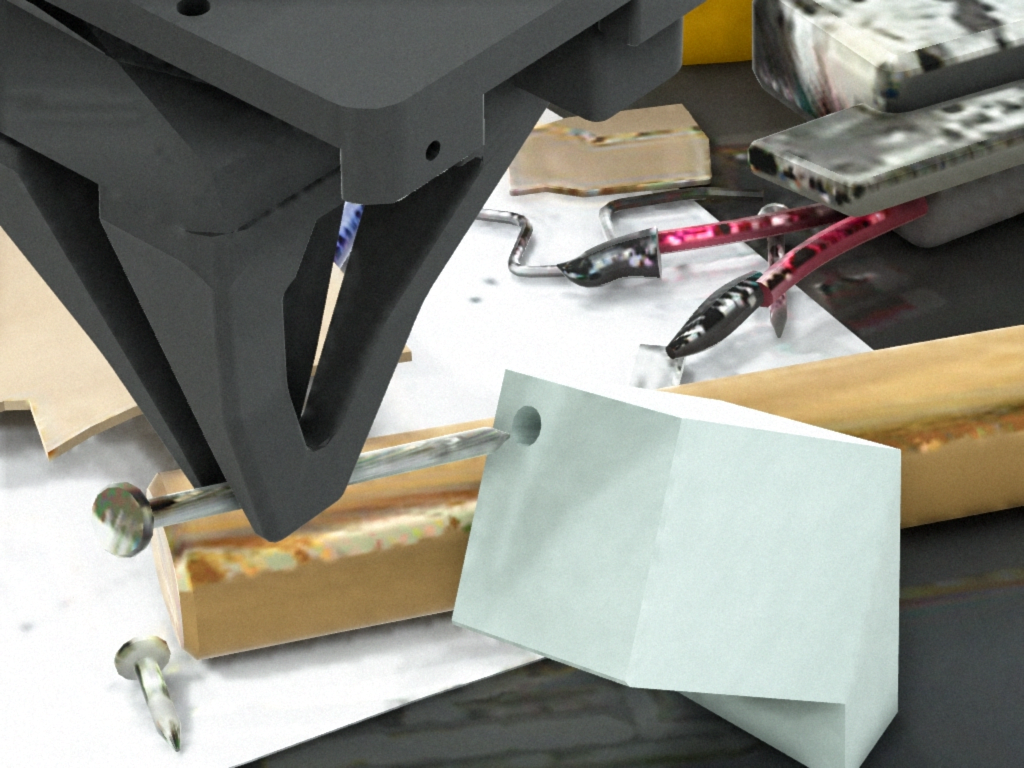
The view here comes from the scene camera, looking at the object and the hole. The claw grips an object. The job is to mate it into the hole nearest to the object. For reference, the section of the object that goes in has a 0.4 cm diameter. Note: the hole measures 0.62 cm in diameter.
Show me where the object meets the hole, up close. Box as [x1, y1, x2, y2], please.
[350, 330, 580, 560]
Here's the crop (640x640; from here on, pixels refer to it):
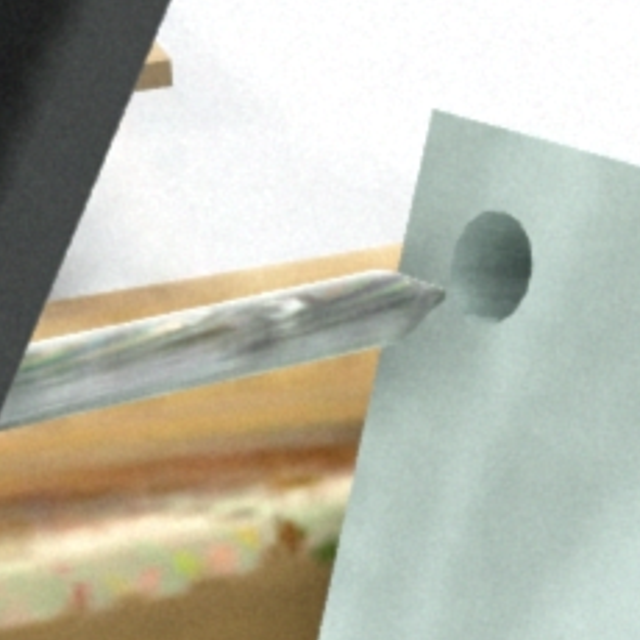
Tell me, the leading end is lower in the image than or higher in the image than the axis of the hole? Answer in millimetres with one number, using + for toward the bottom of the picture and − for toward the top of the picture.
+1.8
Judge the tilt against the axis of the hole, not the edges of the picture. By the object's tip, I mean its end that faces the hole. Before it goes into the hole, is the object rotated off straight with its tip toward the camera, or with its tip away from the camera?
It's rotated with its tip away from the camera.
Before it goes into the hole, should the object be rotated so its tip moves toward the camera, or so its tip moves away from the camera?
It should be rotated so its tip moves toward the camera.
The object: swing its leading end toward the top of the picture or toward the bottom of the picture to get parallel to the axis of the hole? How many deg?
12 degrees down
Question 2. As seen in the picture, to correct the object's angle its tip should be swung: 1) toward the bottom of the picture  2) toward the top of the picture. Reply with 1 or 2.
1
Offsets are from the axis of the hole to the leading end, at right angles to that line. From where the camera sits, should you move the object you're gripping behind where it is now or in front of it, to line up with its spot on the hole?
In front
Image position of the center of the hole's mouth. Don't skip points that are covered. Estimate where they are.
(491, 267)
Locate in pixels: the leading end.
(440, 295)
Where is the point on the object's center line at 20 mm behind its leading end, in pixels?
(215, 343)
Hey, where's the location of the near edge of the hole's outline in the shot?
(531, 273)
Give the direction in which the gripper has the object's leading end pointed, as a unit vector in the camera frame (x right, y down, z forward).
[0.58, -0.11, 0.81]
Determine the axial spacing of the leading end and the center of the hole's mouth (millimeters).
2.4
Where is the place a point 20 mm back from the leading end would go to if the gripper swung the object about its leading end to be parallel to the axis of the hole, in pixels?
(163, 257)
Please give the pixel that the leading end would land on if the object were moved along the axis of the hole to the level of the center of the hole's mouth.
(472, 299)
